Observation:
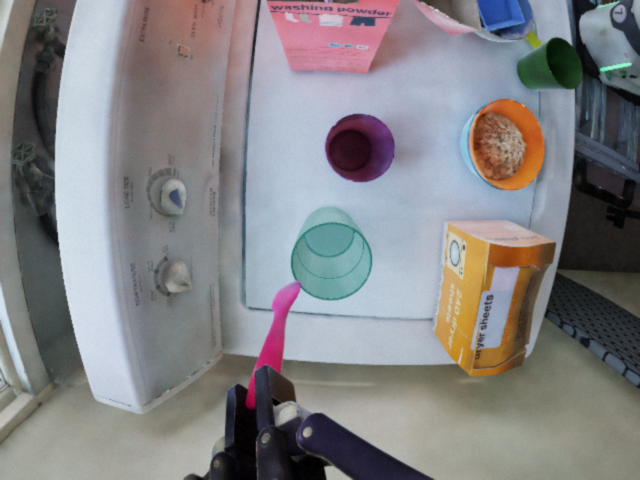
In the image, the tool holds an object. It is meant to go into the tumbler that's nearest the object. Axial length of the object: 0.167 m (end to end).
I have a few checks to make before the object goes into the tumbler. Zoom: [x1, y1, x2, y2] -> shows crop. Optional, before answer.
[180, 130, 440, 390]
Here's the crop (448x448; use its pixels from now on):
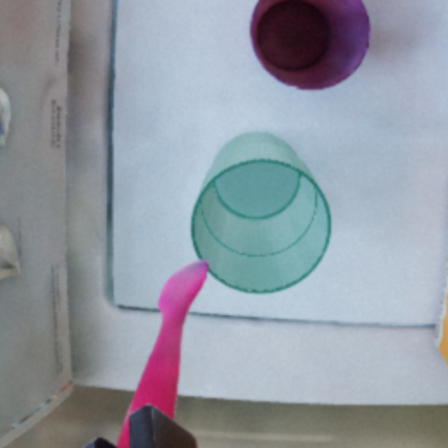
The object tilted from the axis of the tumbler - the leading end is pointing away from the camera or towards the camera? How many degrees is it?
0 degrees
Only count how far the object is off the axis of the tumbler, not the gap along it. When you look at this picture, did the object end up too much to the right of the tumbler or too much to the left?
left
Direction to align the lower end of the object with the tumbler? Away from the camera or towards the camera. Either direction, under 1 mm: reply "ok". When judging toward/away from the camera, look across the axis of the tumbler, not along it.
towards
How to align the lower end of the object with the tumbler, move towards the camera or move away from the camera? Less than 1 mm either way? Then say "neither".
towards
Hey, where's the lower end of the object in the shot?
[188, 266]
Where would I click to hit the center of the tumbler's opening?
[261, 228]
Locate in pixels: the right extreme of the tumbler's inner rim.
[327, 237]
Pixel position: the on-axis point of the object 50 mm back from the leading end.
[177, 304]
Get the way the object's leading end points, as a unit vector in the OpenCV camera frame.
[0.00, -0.21, 0.98]
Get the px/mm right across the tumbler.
1.8
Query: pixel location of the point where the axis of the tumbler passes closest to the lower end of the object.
[261, 235]
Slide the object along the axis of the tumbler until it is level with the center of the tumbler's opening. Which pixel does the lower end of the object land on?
[190, 259]
